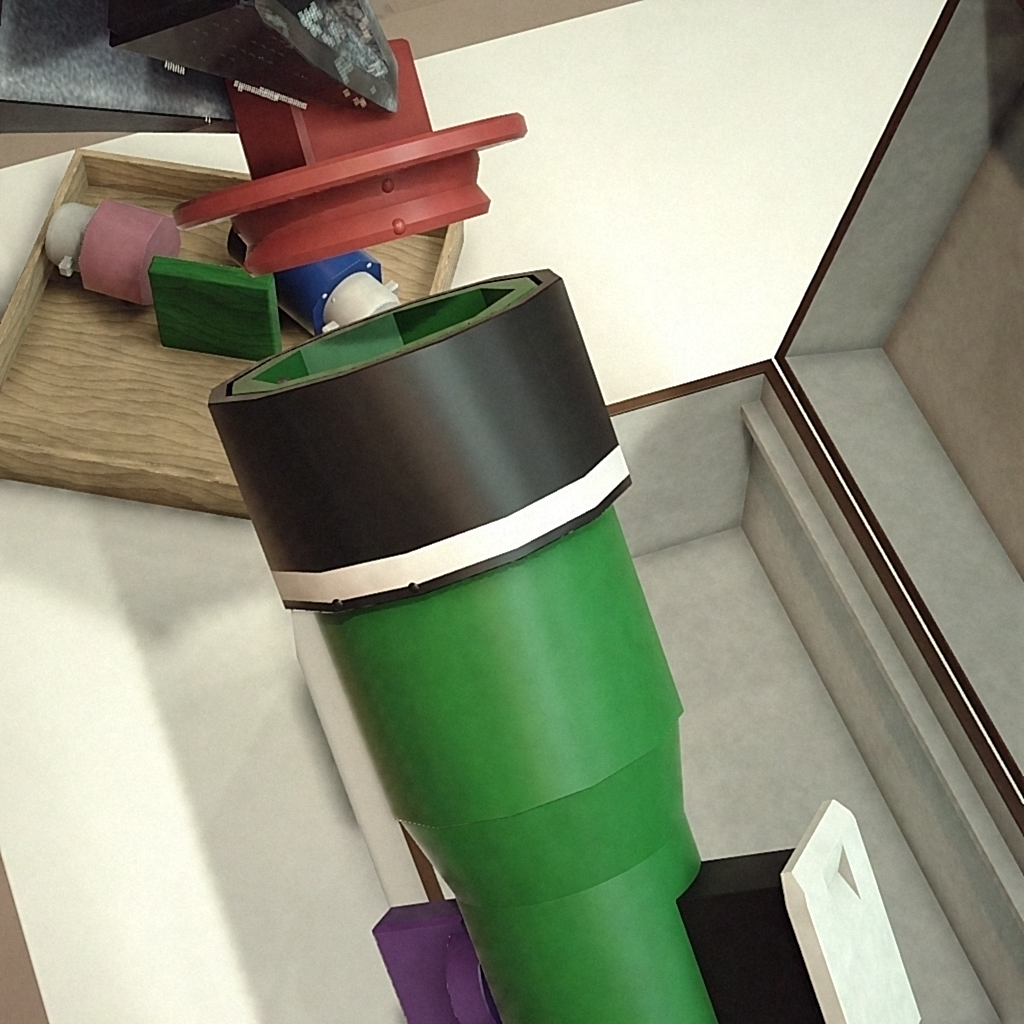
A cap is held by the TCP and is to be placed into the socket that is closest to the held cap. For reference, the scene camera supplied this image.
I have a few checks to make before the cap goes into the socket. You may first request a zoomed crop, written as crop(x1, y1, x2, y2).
crop(140, 50, 610, 520)
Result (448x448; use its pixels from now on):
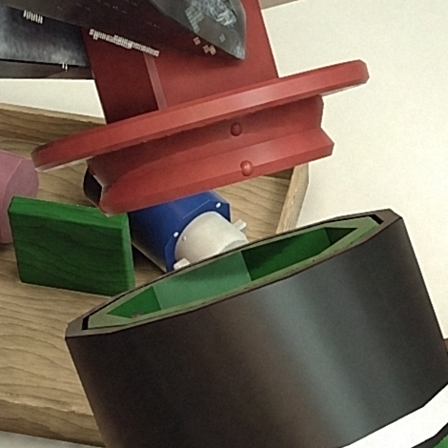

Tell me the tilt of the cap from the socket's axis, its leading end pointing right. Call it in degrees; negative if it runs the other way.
-4.2

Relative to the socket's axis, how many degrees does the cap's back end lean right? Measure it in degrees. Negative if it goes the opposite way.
4.2

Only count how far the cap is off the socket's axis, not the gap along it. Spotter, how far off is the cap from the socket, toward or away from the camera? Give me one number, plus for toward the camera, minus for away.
+2.3 mm

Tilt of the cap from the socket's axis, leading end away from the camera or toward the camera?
Toward
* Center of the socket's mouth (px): (231, 270)
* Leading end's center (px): (220, 185)
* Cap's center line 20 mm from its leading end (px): (187, 69)
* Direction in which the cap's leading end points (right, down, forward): [0.26, 0.95, 0.14]
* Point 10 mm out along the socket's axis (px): (211, 215)
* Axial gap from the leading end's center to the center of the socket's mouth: 14.4 mm
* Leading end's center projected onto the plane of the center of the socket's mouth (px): (248, 266)
